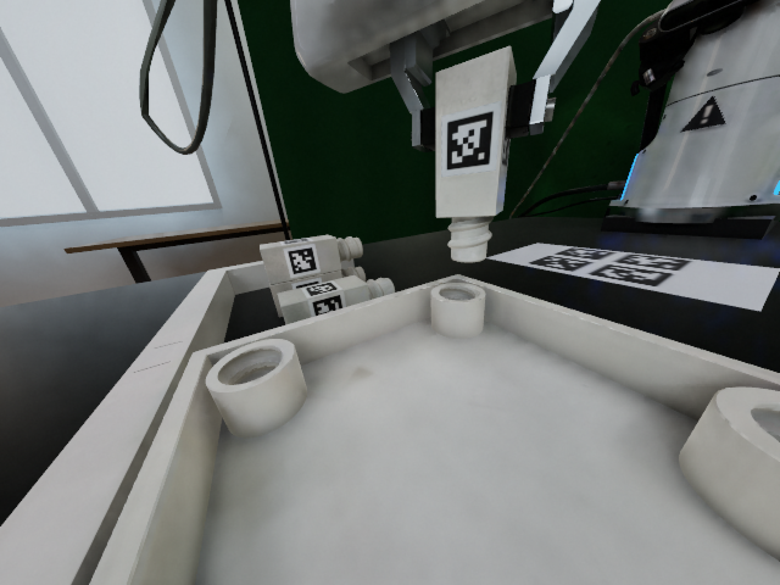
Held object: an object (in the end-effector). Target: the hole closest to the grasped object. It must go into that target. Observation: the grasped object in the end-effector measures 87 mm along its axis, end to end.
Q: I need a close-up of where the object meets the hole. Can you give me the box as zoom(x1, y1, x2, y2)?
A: zoom(320, 70, 560, 310)
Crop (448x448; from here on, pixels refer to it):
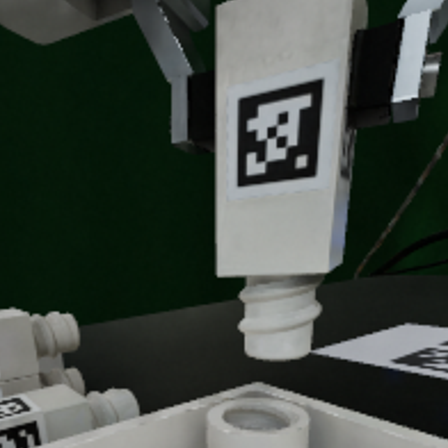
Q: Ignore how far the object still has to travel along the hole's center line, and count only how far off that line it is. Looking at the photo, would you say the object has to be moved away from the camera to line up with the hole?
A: No
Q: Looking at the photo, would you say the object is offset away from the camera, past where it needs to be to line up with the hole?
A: Yes
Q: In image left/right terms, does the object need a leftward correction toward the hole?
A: Yes
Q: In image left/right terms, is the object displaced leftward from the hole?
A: No
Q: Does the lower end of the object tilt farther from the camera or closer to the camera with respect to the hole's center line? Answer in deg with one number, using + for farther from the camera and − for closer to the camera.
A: 0
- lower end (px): (276, 353)
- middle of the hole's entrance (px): (258, 416)
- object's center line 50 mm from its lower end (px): (285, 178)
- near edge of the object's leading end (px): (276, 361)
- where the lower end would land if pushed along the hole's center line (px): (274, 407)
